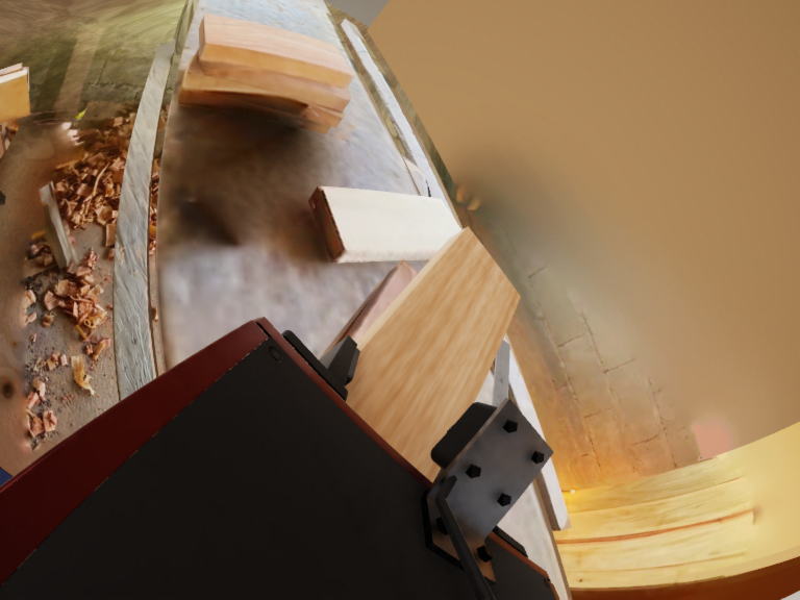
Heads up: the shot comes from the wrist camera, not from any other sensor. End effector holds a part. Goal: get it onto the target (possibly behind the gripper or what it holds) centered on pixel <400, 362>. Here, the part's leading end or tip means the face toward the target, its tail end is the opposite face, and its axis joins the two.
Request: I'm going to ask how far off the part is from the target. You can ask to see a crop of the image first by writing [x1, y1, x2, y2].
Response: [190, 150, 600, 560]
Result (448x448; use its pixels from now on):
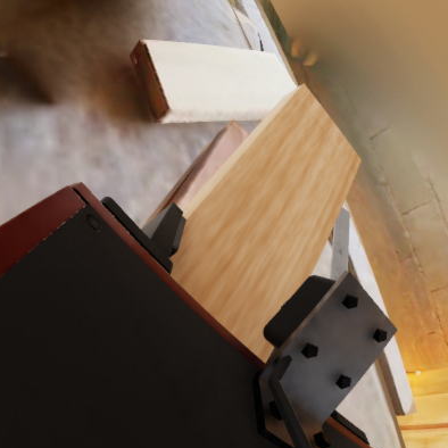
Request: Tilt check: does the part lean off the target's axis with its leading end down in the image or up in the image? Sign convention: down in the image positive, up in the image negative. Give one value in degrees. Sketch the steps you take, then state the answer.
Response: Leading end at (257, 217)
20 mm back along its center line: (281, 208)
If it were straight, that would be at (280, 205)
The difference has a component of 2.7 px down in the image
At about 1.8 px/mm, that's 2.7 / 1.8 = 1.5 mm
Its tail end leans asin(1.5 / 20) = 4° that way, so its leading end points up in the image
=> -4
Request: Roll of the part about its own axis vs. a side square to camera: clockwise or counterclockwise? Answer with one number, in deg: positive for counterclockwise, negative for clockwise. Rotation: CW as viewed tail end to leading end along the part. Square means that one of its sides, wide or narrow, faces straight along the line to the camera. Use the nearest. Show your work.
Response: Across its leading end, its midline runs from (217, 170) to (294, 260)
Square to the camera, that would run from (234, 160) to (280, 275)
So it's rolled about 26° counterclockwise
=> 26
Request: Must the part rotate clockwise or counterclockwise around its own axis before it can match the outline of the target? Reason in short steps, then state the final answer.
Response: Across its leading end, its midline runs from (217, 170) to (294, 260)
Matched to the target, that would run from (213, 175) to (297, 254)
So it's rolled about 8° clockwise
=> Counterclockwise
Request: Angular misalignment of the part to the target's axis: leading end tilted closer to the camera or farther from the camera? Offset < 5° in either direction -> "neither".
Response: neither
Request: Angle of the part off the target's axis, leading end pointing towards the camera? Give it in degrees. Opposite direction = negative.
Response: -1
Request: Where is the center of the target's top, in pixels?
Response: (230, 232)
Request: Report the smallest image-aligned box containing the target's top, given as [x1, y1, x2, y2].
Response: [111, 118, 302, 381]
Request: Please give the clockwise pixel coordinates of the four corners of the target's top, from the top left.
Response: (233, 118), (302, 183), (226, 381), (111, 307)
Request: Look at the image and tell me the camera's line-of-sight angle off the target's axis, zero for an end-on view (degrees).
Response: 41
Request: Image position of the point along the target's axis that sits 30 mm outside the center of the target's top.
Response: (259, 216)
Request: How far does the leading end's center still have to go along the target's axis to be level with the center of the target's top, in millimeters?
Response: 29.1 mm
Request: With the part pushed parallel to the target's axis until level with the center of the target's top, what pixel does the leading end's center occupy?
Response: (229, 232)
